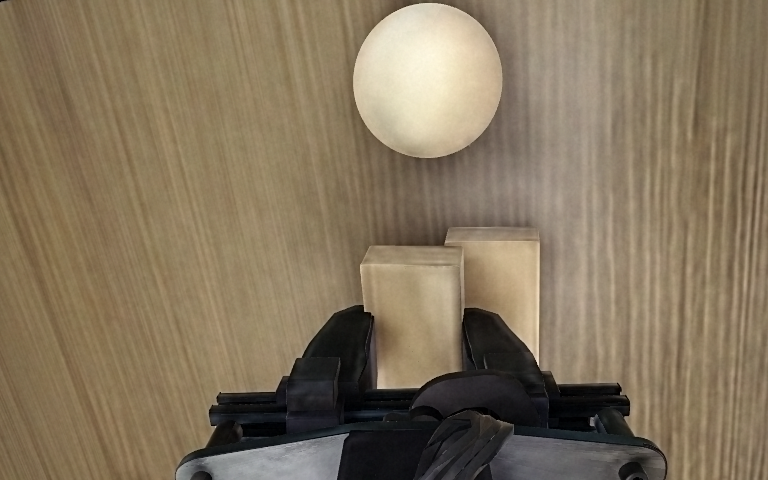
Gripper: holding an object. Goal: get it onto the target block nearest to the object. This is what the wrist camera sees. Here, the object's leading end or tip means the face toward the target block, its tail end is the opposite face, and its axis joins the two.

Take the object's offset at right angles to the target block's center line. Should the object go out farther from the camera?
Yes
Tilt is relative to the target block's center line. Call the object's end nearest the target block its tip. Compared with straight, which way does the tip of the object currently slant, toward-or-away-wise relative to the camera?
Toward the camera
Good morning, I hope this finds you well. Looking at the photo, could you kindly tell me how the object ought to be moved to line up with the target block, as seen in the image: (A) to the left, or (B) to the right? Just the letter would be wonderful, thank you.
B
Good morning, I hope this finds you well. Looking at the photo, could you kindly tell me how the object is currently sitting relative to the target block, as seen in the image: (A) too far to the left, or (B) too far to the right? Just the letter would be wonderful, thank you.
A
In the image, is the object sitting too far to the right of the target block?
No
